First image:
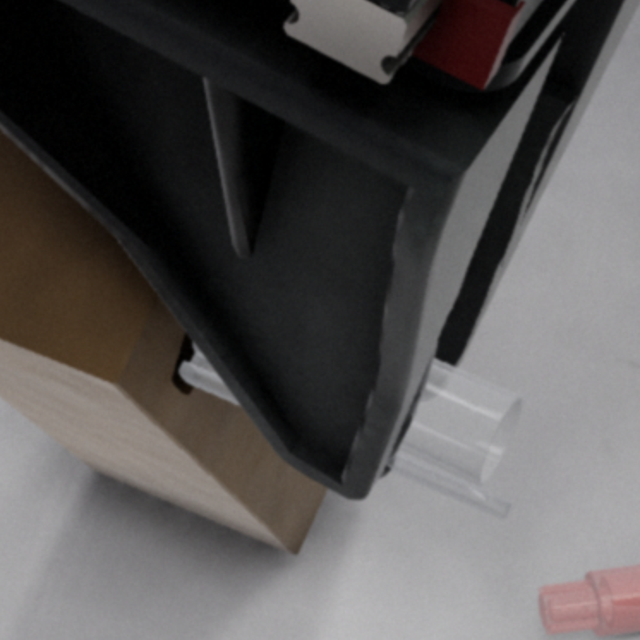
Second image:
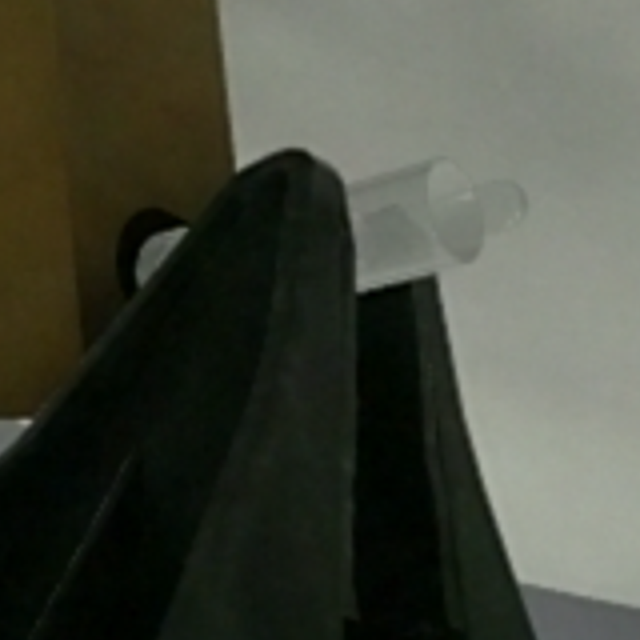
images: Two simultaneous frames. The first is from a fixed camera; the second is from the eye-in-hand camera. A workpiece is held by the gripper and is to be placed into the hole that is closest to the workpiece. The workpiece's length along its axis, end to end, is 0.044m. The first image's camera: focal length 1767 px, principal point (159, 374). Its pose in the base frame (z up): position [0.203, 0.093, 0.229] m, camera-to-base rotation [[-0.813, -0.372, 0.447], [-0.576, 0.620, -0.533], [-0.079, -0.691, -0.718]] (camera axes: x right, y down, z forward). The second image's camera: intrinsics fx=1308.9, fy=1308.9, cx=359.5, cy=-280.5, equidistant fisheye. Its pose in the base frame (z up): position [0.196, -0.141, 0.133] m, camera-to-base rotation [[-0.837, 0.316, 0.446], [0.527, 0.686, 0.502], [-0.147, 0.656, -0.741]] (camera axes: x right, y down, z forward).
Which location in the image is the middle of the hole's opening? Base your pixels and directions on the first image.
(209, 325)

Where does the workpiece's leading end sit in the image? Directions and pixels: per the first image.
(209, 325)

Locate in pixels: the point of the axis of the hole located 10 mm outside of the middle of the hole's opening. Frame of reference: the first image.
(278, 351)

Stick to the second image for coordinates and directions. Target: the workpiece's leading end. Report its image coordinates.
(179, 281)

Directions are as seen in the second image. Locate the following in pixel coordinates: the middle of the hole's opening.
(171, 266)

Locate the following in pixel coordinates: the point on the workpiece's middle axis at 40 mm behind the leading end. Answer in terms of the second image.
(467, 208)

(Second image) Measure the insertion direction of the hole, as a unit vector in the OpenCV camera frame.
[-0.80, 0.36, 0.48]

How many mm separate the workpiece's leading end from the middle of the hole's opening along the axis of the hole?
0.8 mm

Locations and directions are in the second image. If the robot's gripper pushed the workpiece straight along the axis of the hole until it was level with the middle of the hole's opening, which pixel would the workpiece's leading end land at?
(175, 282)

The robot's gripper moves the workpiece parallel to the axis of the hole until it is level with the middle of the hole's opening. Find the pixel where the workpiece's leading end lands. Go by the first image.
(204, 323)

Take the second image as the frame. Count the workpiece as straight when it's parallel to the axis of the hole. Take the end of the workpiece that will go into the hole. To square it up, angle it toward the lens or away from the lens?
Away from the lens

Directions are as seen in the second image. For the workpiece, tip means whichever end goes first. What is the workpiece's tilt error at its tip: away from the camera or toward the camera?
The tip is off by 3° toward the camera.

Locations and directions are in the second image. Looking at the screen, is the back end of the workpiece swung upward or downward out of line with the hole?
upward

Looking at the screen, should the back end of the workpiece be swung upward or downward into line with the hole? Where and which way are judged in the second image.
downward

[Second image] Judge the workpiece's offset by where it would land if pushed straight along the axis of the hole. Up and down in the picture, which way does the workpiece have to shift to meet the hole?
Up

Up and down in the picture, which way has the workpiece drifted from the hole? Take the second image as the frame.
Down

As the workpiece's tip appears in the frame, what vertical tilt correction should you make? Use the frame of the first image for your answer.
Tip tilted down

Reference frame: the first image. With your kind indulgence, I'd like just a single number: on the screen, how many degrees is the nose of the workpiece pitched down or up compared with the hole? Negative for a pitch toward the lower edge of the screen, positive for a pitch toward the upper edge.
+4°

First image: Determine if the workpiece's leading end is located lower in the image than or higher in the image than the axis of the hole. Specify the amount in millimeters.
Higher, 0.1 mm

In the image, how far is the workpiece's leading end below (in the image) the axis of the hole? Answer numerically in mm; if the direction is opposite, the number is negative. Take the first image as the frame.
-0.1
